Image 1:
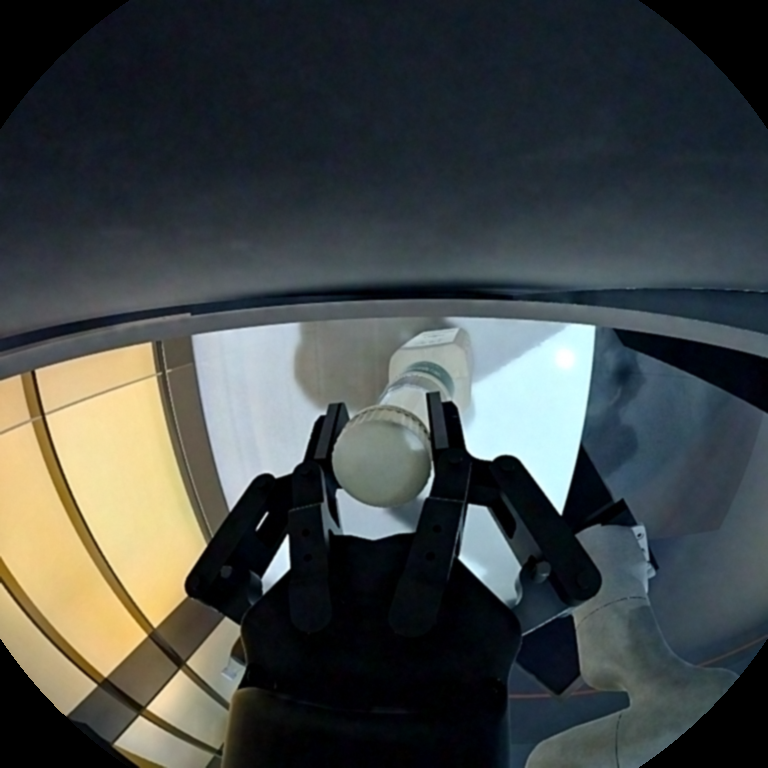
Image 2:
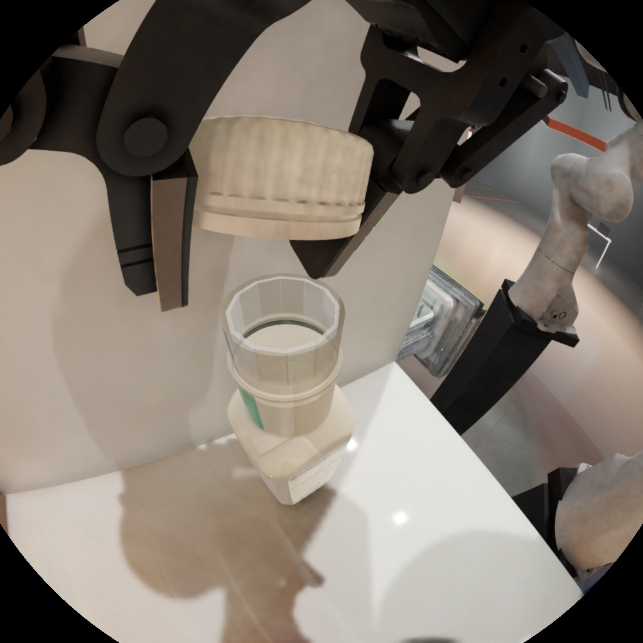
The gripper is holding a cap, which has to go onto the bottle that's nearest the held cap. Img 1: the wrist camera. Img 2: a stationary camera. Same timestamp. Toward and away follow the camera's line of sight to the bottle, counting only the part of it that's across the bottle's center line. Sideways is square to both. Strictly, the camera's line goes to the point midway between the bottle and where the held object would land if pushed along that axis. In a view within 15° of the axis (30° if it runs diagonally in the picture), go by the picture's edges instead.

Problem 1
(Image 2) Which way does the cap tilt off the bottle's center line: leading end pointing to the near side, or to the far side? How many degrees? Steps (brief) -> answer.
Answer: Leading end at (269, 211)
10 mm back along its center line: (274, 169)
If it were straight, that would be at (268, 169)
The difference has a component of 1.0 px to the far side
At about 0.78 px/mm, that's 1.0 / 0.78 = 1.3 mm
Its tail end leans asin(1.3 / 10) = 7° that way, so its leading end points to the near side
Final answer: 7° to the near side
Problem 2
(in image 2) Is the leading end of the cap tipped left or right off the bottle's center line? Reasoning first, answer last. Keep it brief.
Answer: Leading end at (269, 211)
10 mm back along its center line: (274, 169)
If it were straight, that would be at (268, 169)
The difference has a component of 6.0 px right
At about 4.64 px/mm, that's 6.0 / 4.64 = 1.3 mm
Its tail end leans asin(1.3 / 10) = 7° that way, so its leading end points left
Final answer: Left
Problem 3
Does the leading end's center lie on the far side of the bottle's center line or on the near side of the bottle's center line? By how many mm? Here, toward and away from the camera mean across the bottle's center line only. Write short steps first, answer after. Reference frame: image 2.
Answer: Image 2: leading end at (269, 211), bottle at (282, 308)
Image 1: leading end at (386, 448), bottle at (409, 418)
Let g be the gap along the axis, d the offset away from image 2's camera, and s the offset to the right in image 2
s ≈ -2.5 mm
In image 2 it looks 22.2 mm out along the axis: 0.76 g + 0.65 d + 0.01 s = 22.2
In image 1 it looks 16.6 mm out along the axis: 0.42 g - 0.9 d - 0.12 s = 16.6
Solving: g = 32.0 mm, d = -3.2 mm
Final answer: 3.2 mm to the near side
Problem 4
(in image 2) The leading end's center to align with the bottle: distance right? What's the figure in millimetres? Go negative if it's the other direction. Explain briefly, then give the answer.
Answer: Leading end at (269, 211), bottle at (282, 308)
Gap along the axis ≈ 32.0 mm
Pushed straight on, it lands at (274, 315)
Its miss has a component of 8.2 px left
Scale that way ≈ 3.29 px/mm
Offset = 8.2 / 3.29 = 2.5 mm
Final answer: 2.5
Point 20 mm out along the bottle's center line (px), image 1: (400, 434)
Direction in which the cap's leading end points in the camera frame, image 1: [0.12, -0.20, 0.97]
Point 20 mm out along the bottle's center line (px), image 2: (280, 250)
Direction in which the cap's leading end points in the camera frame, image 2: [-0.17, 0.81, 0.57]
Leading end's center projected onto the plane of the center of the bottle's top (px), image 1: (402, 422)
